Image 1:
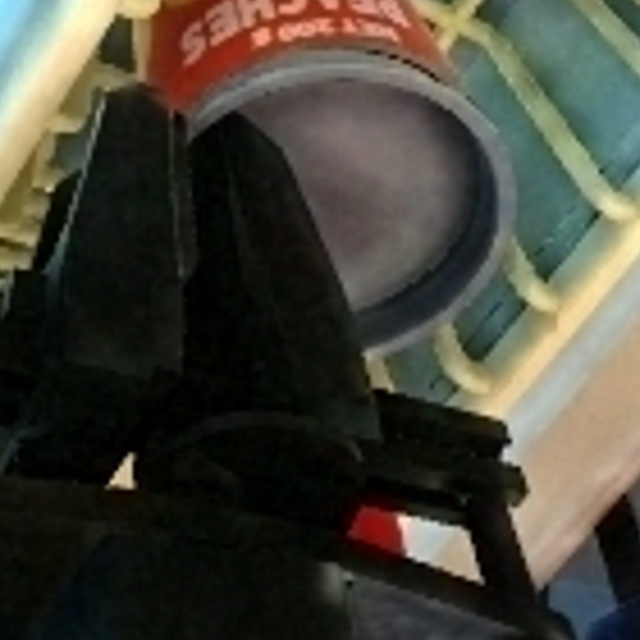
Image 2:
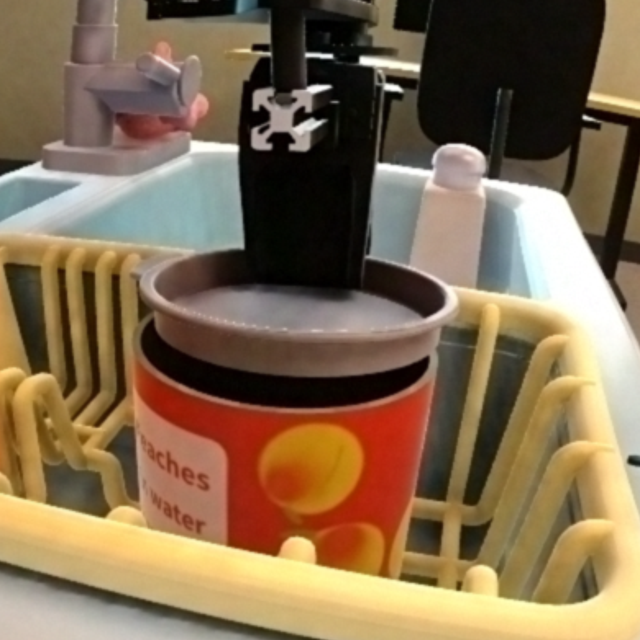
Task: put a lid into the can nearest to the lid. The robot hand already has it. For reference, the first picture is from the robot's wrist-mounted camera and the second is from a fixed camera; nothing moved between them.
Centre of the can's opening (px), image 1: [320, 188]
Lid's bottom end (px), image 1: [318, 190]
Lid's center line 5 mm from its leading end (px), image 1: [323, 211]
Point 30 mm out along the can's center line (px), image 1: [367, 334]
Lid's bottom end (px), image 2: [297, 323]
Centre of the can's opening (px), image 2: [285, 340]
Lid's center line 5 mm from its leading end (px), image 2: [299, 300]
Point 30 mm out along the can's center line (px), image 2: [297, 198]
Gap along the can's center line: 3.2 mm
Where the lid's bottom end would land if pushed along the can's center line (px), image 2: [296, 337]
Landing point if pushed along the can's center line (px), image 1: [314, 177]
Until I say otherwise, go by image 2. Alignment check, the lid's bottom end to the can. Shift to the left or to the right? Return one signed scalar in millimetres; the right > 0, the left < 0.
-2.2
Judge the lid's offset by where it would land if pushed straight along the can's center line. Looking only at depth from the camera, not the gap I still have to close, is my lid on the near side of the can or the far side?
It's on the far side.
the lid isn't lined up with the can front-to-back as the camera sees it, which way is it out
back, away from the camera
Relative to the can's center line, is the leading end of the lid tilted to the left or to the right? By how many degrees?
1 degree right
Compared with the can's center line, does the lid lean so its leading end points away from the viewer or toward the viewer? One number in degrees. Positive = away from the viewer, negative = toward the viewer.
-4
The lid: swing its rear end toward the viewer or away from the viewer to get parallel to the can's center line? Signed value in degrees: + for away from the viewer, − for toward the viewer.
-4
